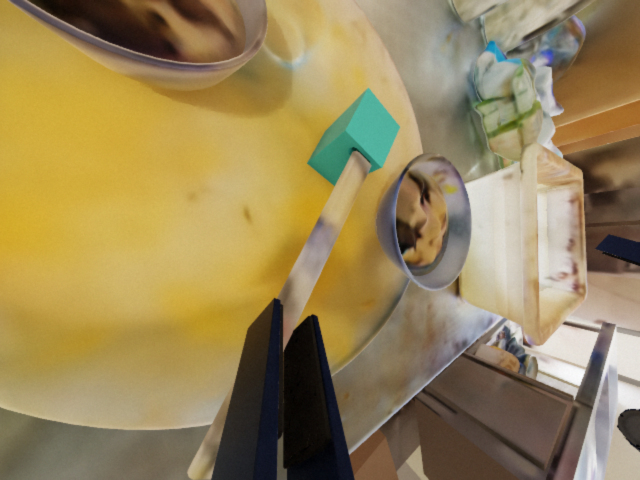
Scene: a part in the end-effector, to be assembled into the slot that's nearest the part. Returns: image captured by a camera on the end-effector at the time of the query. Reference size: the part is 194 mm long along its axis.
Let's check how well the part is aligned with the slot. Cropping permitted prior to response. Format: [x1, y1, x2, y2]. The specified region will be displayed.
[290, 130, 410, 250]
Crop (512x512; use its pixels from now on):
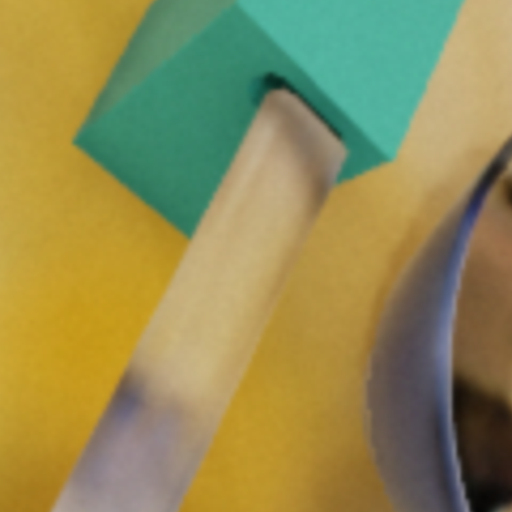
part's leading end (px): [306, 127]
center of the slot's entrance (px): [295, 118]
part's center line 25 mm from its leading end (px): [247, 245]
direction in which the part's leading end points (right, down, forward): [0.43, -0.87, 0.24]
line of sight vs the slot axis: 50°
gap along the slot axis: 2 mm
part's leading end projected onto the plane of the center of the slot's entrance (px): [310, 119]
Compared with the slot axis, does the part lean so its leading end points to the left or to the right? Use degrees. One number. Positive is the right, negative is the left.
1
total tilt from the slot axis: 1°
